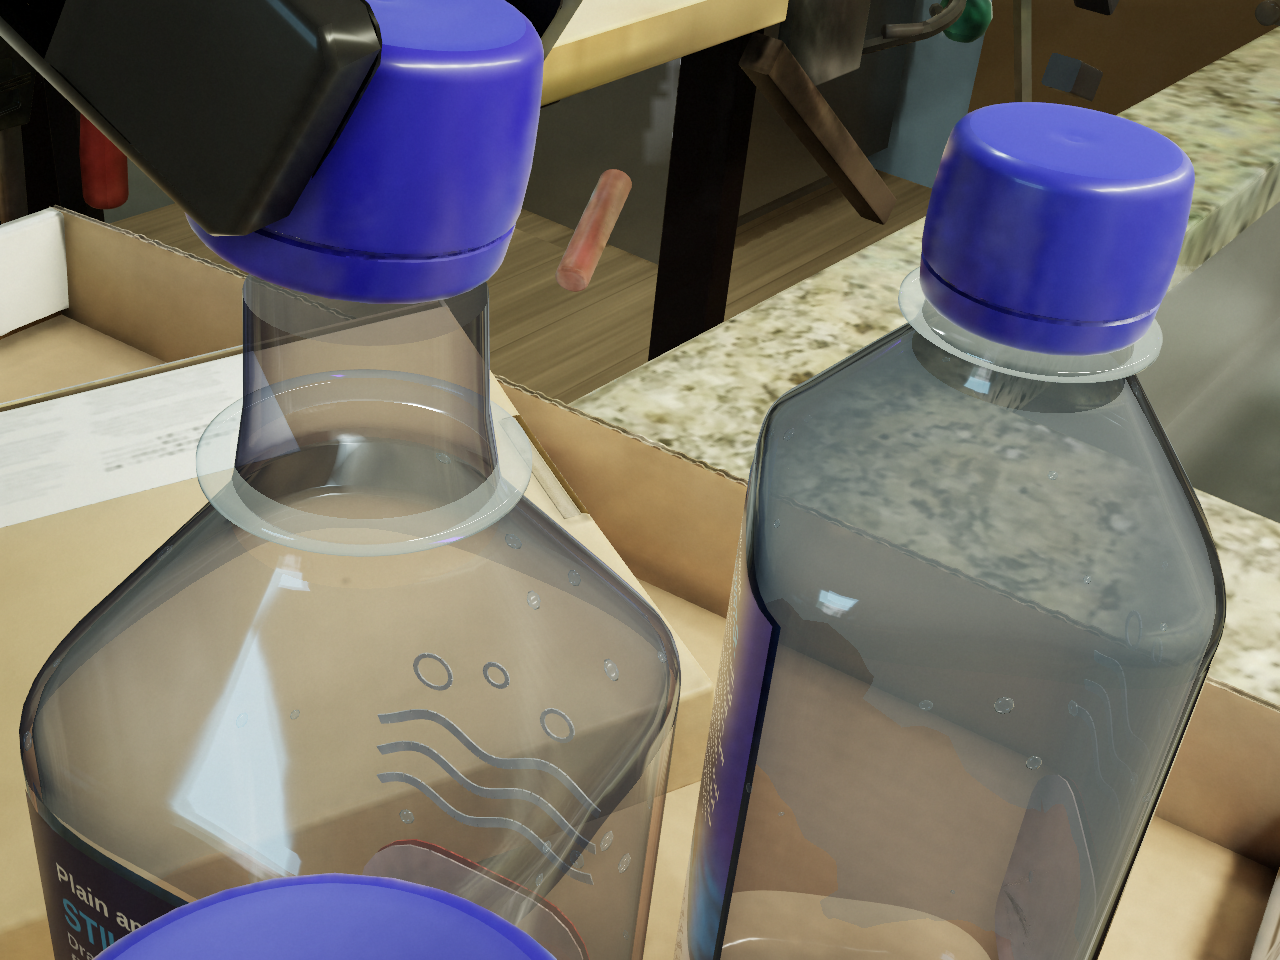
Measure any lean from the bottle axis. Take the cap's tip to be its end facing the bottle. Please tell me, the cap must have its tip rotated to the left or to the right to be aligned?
To the right.

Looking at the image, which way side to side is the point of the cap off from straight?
Left

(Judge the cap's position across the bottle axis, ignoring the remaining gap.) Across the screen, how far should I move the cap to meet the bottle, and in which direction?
1.7 mm to the right

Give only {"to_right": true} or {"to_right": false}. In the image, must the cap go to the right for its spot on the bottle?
{"to_right": true}
